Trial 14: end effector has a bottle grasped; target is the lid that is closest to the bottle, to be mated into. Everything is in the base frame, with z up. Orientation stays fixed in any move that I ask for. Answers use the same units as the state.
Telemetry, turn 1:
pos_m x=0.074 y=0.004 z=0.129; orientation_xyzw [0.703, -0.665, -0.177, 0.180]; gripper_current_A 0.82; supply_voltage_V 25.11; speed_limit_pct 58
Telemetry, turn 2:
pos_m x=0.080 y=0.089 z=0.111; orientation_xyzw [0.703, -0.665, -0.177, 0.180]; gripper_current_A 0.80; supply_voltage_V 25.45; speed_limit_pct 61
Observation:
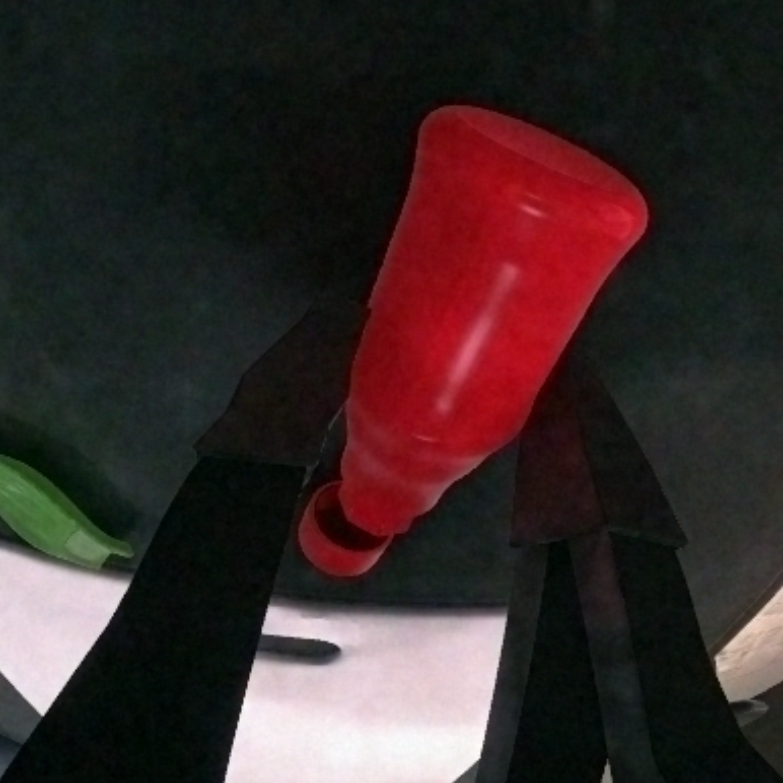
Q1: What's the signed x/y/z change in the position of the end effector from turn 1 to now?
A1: x=0.006 y=0.085 z=-0.018
